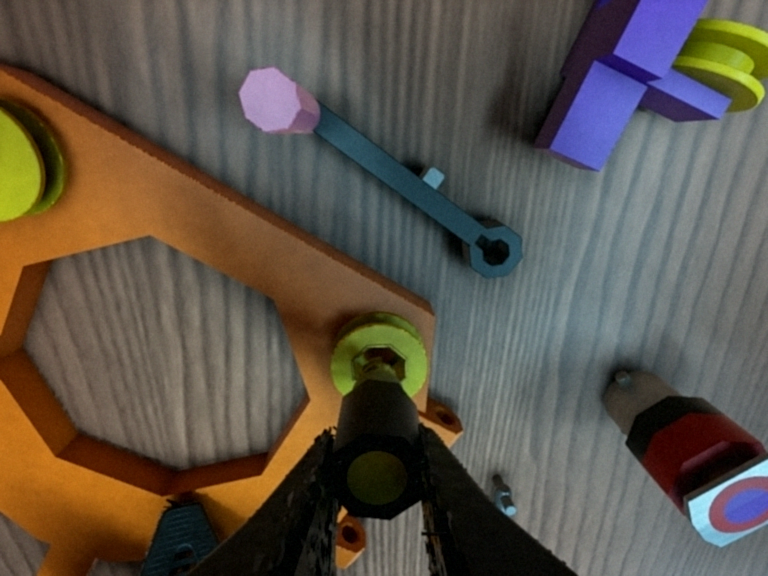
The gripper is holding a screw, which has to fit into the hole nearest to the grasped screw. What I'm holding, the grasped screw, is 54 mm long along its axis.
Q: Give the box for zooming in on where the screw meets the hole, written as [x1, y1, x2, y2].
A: [320, 300, 520, 500]
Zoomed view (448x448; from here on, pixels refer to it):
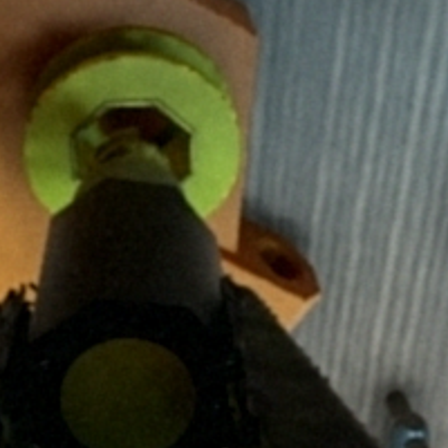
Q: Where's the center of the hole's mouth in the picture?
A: [132, 155]
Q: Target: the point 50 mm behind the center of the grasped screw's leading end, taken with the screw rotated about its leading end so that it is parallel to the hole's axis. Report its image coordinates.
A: [145, 440]
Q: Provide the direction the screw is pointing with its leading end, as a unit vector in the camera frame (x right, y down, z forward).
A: [-0.01, -0.21, 0.98]
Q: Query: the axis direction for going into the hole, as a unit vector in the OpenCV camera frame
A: [-0.05, -0.36, 0.93]
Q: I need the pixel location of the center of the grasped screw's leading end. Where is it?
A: [129, 162]
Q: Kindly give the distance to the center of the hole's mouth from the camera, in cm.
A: 14.0 cm
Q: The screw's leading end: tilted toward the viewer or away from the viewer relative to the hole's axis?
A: Away
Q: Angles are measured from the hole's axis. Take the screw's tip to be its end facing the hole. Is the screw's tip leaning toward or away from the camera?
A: It's leaning away from the camera.
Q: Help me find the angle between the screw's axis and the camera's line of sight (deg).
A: 24 degrees
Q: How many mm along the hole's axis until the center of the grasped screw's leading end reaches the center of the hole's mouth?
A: 1.6 mm
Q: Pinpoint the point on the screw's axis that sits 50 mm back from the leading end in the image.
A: [128, 375]
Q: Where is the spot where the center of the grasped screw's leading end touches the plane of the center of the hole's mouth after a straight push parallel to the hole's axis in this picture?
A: [129, 156]
